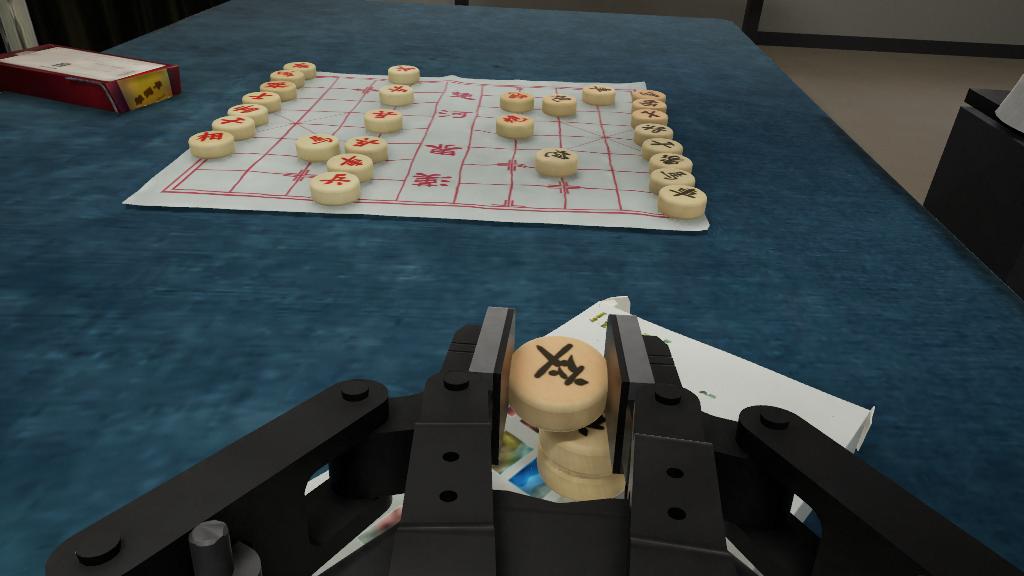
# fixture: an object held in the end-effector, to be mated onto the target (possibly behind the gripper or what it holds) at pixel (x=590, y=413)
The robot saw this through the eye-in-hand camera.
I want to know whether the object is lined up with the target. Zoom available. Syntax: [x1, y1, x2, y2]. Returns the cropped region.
[380, 256, 700, 576]
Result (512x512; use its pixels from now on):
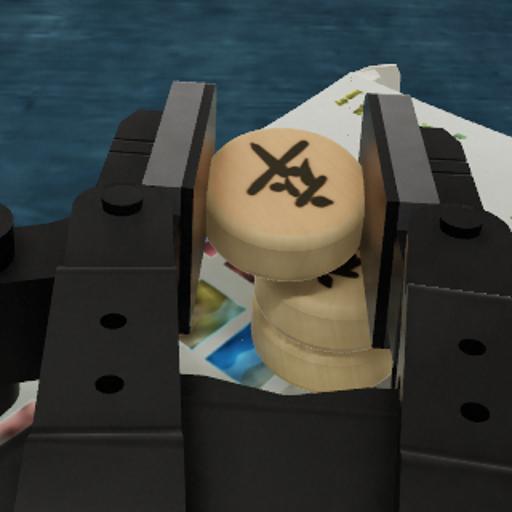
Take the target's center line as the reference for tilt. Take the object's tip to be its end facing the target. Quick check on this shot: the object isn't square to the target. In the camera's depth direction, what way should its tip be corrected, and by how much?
Toward the camera, 6°
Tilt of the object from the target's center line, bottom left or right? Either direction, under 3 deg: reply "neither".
neither
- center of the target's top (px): (337, 252)
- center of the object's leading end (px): (283, 223)
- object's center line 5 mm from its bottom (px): (284, 200)
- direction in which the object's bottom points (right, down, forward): [-0.01, 0.79, 0.61]
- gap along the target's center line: 5 mm
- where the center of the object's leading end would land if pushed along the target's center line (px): (280, 246)
